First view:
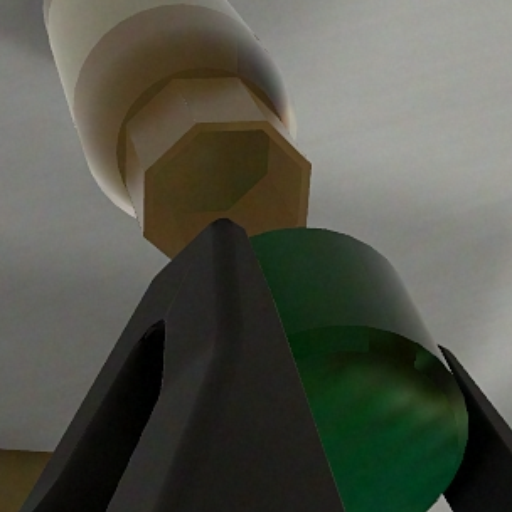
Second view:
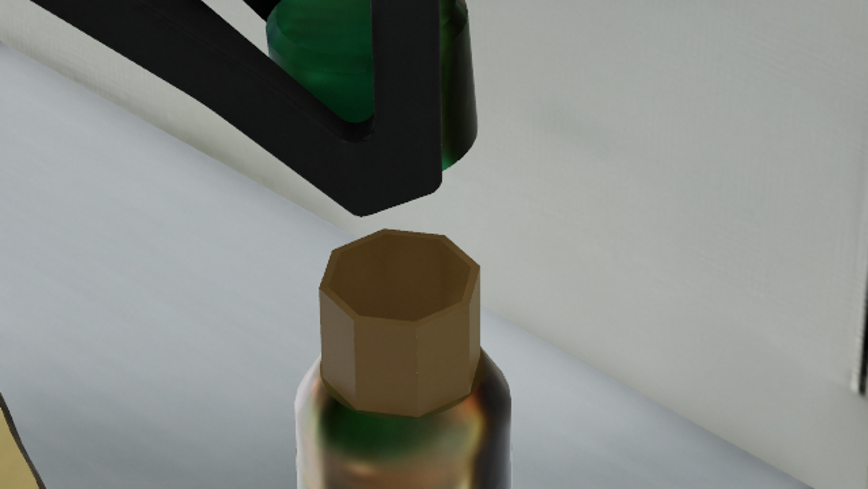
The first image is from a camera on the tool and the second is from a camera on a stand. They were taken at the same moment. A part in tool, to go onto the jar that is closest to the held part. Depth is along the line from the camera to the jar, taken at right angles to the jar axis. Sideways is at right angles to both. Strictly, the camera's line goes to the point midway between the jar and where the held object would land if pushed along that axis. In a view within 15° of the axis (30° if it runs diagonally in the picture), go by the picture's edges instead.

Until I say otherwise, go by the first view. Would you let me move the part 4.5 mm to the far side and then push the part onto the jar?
No. That move goes the wrong way. Swing the part's back end 5° right, pivoting on its leading end. Move the part 4.5 mm to the near side. Then push it straight on.
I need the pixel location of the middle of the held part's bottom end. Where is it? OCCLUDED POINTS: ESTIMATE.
(293, 338)
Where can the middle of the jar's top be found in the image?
(228, 201)
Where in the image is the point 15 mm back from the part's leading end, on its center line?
(317, 412)
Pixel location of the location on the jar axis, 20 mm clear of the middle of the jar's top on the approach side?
(260, 267)
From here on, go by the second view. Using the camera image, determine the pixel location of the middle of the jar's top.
(399, 276)
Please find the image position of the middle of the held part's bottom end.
(378, 134)
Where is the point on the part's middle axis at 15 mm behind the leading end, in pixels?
(370, 51)
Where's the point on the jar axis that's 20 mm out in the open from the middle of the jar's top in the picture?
(396, 177)
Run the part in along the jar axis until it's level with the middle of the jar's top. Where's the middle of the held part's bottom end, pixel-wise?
(384, 291)
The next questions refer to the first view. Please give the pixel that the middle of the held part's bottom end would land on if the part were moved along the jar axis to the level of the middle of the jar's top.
(238, 225)
